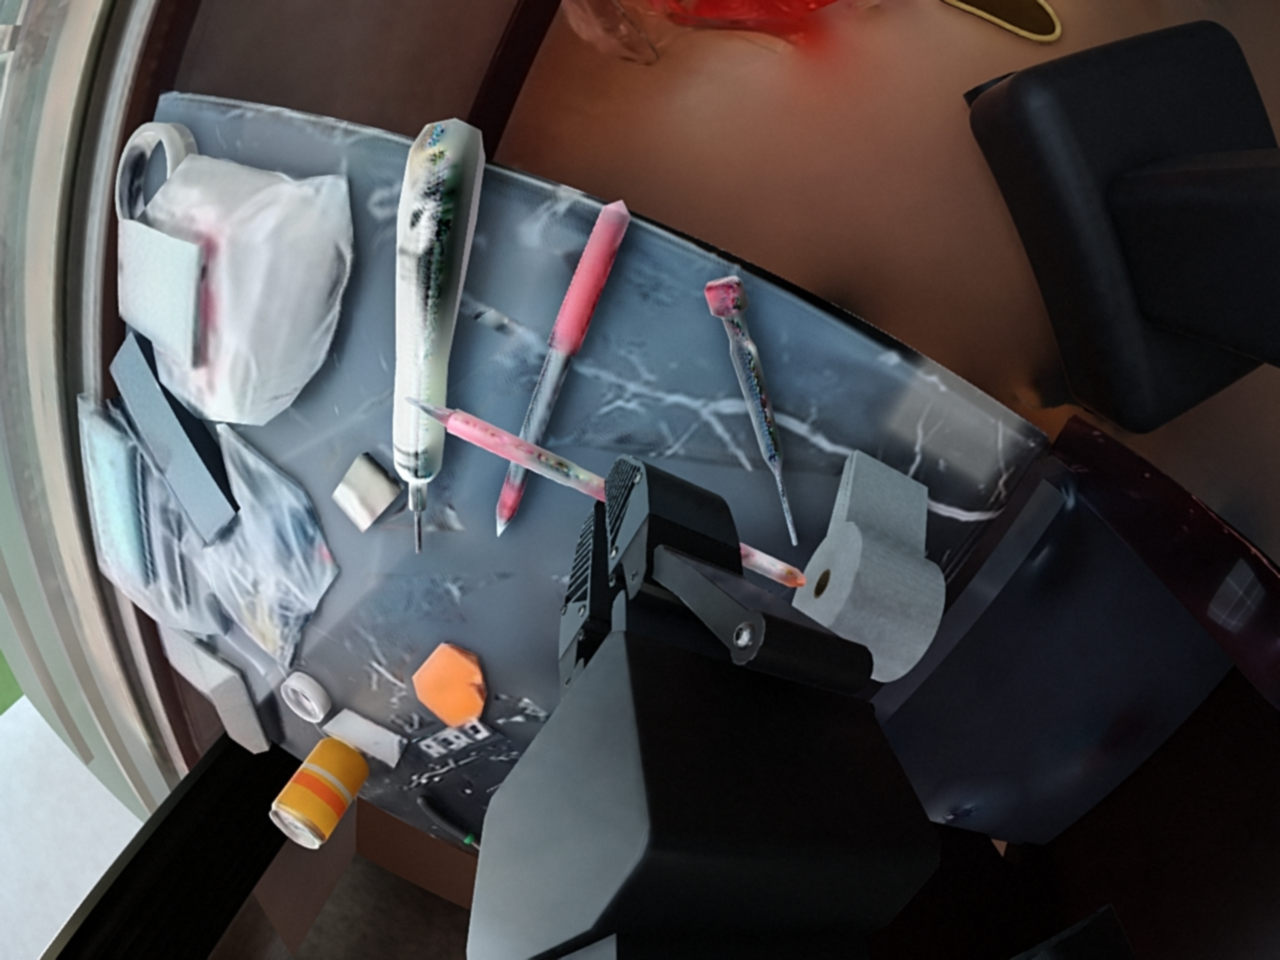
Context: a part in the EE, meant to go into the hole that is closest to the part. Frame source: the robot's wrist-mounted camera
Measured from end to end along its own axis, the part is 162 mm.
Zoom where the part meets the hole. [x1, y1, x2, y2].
[740, 520, 870, 650]
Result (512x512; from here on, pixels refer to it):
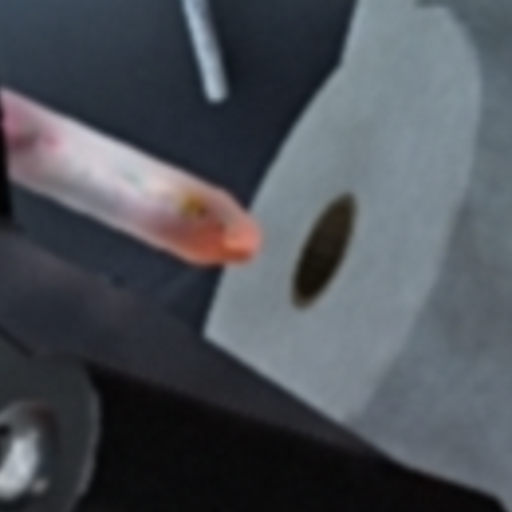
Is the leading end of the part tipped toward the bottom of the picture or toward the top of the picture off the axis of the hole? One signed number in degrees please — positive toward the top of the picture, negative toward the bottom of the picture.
0
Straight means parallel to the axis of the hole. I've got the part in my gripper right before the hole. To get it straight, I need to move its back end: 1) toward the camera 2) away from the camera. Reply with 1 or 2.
2
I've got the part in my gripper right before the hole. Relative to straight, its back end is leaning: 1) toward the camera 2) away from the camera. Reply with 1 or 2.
1
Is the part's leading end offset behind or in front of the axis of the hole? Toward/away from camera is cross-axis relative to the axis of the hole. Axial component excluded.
Behind
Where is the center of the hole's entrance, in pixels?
(323, 250)
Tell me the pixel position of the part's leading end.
(249, 244)
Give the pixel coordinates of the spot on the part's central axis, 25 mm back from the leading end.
(37, 149)
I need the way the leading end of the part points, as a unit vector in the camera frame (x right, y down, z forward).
[0.89, 0.42, 0.17]
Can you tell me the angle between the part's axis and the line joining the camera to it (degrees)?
61°
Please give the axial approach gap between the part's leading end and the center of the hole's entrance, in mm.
6.2 mm
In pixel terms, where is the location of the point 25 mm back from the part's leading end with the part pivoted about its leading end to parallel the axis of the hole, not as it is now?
(25, 143)
